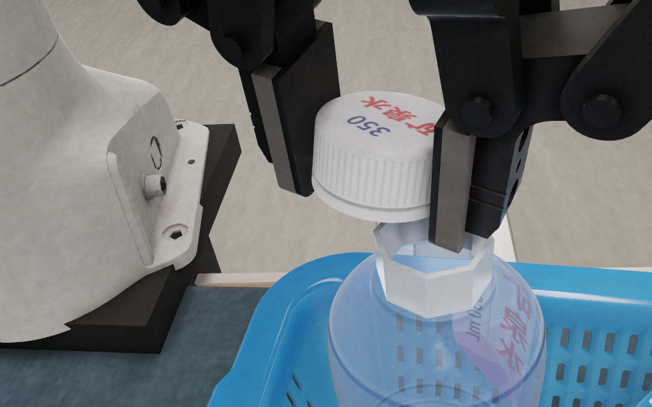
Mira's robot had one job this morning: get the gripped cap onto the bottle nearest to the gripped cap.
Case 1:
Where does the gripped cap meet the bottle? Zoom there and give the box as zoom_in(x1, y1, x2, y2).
zoom_in(270, 50, 610, 390)
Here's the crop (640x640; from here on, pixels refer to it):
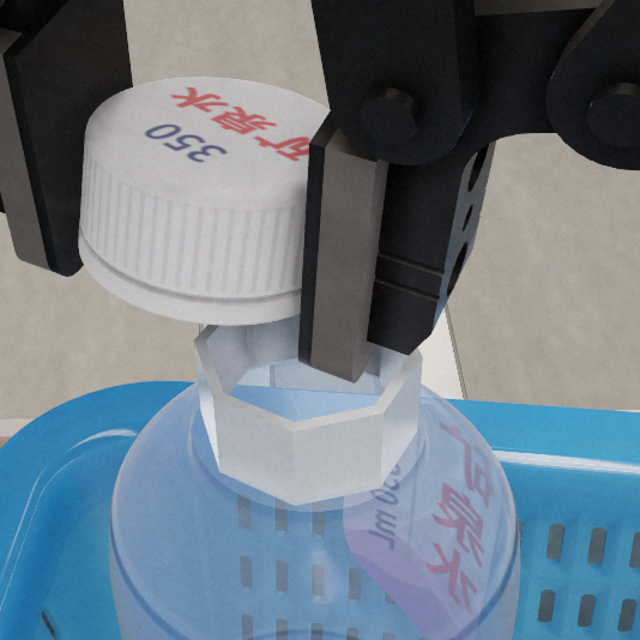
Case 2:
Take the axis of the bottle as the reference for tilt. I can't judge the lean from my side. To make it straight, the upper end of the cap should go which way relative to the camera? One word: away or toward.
toward
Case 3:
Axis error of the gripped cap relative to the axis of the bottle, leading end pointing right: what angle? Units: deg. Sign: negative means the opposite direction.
-9.3
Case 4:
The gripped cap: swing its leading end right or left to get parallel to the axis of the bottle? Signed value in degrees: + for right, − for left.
9.3
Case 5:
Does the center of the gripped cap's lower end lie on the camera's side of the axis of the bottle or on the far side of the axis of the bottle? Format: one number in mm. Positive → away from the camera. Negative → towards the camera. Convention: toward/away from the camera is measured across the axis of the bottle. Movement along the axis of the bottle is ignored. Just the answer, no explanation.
9.6
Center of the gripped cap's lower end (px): (209, 251)
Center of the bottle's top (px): (304, 347)
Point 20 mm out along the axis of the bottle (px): (302, 217)
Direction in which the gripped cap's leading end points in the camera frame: [-0.05, 0.83, 0.55]
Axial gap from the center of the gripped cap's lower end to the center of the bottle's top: 8.3 mm
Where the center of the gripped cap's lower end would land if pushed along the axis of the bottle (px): (214, 300)
